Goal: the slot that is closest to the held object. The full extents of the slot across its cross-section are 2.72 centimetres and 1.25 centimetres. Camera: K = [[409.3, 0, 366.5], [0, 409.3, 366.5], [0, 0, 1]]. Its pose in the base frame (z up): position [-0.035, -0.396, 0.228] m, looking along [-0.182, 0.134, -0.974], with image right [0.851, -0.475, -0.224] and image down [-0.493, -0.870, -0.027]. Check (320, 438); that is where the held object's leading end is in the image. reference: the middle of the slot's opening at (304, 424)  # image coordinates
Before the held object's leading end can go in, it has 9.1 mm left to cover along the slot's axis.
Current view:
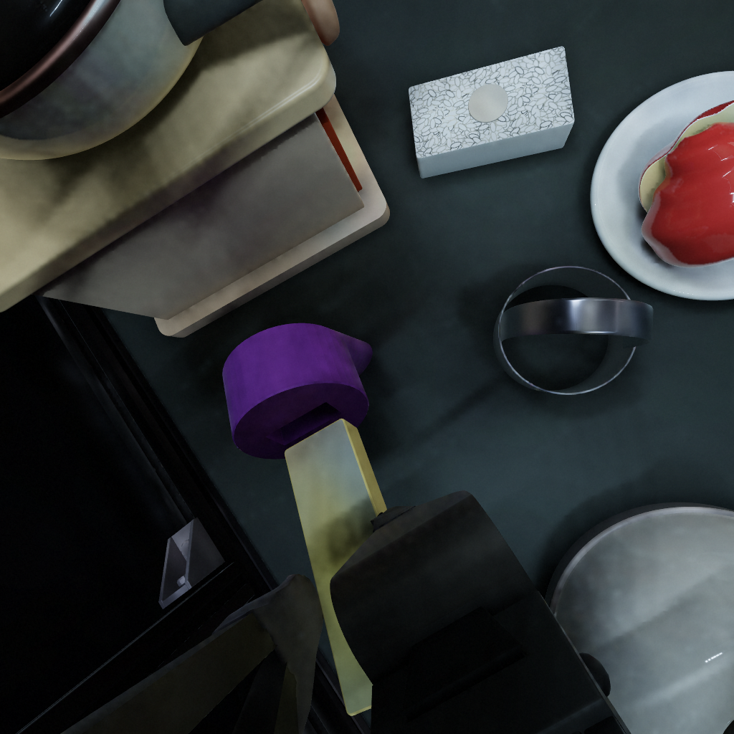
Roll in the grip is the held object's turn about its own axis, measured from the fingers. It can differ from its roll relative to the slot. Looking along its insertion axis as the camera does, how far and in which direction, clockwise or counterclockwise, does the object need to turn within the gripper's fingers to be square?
It needs to turn 5° clockwise in the fingers.

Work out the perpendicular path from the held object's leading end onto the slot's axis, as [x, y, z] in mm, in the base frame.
[-5.3, -0.6, -1.2]

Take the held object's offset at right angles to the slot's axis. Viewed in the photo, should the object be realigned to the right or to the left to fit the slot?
Left

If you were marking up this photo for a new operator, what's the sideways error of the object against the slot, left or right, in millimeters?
Right, 4 mm

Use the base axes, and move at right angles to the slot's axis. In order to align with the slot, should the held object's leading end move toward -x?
yes

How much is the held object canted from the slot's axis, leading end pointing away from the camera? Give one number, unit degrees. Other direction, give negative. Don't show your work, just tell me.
0

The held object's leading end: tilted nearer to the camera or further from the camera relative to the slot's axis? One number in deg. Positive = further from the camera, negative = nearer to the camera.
0

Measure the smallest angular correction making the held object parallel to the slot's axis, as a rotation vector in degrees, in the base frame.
[0, 0, 0]

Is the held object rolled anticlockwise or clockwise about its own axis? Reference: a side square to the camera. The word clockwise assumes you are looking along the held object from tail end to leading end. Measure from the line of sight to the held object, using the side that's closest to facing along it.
anticlockwise

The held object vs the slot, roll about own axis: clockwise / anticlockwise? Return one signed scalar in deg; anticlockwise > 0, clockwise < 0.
0

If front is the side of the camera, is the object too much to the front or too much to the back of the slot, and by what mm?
Too much to the front, 3 mm.
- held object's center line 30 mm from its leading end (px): (344, 518)
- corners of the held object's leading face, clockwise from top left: (282, 450), (342, 416), (356, 425), (299, 457)
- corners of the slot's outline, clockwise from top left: (265, 436), (325, 401), (342, 413), (284, 445)
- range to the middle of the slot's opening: 15.8 cm
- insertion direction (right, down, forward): [-0.32, -0.76, 0.56]
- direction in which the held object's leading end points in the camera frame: [-0.33, -0.76, 0.56]
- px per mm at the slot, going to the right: 2.7
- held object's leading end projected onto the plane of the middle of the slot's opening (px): (314, 417)
